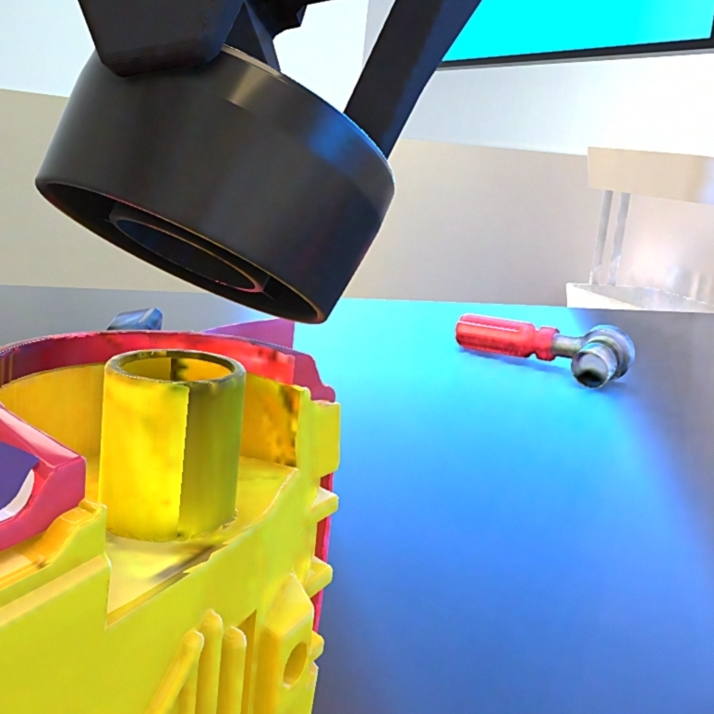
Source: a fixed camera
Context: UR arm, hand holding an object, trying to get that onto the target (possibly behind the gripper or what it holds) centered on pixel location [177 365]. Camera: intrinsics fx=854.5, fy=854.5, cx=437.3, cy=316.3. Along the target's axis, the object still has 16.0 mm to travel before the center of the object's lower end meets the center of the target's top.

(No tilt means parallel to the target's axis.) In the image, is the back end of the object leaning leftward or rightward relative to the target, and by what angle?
Rightward, 21.8°
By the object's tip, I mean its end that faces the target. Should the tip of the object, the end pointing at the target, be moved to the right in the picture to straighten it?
Yes
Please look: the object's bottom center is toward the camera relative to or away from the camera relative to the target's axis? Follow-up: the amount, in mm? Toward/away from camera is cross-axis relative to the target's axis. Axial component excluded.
Toward, 1 mm
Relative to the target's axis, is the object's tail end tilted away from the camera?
Yes
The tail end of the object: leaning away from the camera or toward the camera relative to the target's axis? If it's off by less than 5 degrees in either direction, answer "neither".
Away
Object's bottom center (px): (185, 259)
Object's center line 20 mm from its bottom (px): (245, 140)
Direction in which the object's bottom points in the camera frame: [-0.38, 0.90, -0.22]
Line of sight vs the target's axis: 74.7 degrees
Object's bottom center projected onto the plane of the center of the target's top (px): (178, 366)
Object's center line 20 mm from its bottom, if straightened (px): (194, 117)
